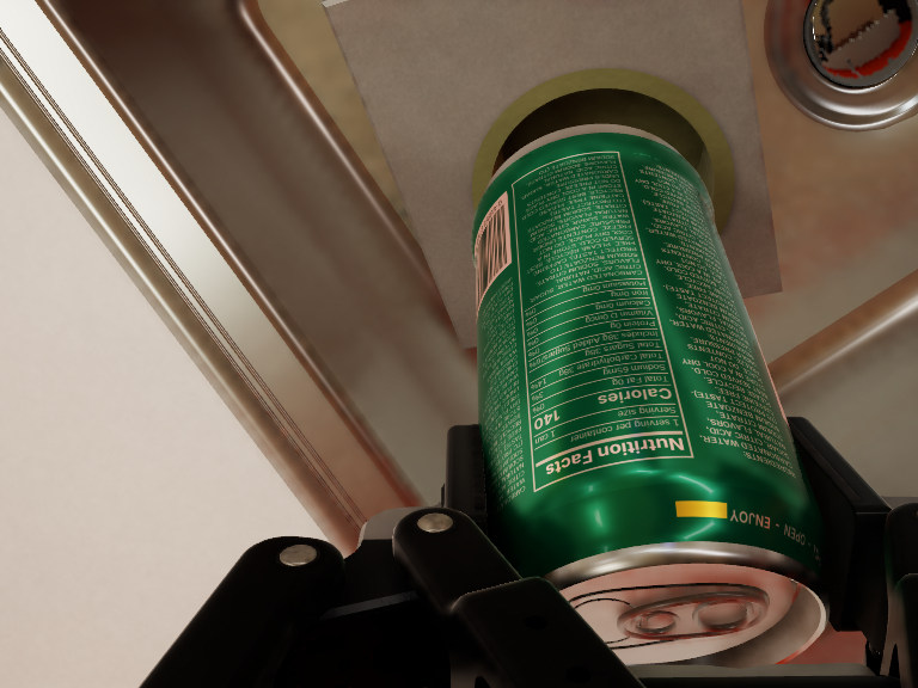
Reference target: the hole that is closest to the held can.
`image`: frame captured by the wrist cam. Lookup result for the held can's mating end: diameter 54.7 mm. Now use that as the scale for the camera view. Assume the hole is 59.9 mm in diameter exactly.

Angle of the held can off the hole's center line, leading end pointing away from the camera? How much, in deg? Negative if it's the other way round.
-10
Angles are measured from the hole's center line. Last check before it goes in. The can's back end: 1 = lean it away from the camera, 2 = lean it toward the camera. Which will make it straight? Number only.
2
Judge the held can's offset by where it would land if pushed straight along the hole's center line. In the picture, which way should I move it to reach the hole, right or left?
right
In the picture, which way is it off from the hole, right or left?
left
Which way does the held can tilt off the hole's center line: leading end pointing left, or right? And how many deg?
8° left
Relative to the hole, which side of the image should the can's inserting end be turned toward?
Right
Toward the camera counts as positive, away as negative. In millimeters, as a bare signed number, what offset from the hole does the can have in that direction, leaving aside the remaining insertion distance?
12
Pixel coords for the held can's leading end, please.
(587, 216)
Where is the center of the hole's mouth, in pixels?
(600, 194)
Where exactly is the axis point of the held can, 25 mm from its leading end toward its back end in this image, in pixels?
(600, 291)
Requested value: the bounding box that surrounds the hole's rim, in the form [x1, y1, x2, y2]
[490, 88, 713, 286]
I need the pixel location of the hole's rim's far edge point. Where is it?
(597, 286)
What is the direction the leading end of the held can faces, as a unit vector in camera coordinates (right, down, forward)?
[-0.01, -0.74, 0.67]
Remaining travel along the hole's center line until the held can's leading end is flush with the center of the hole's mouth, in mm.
33 mm
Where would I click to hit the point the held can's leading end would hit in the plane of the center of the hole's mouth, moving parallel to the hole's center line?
(589, 152)
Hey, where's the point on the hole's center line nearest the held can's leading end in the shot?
(599, 261)
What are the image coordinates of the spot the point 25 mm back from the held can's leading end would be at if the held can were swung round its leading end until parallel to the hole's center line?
(584, 274)
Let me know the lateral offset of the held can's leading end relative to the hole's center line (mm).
13
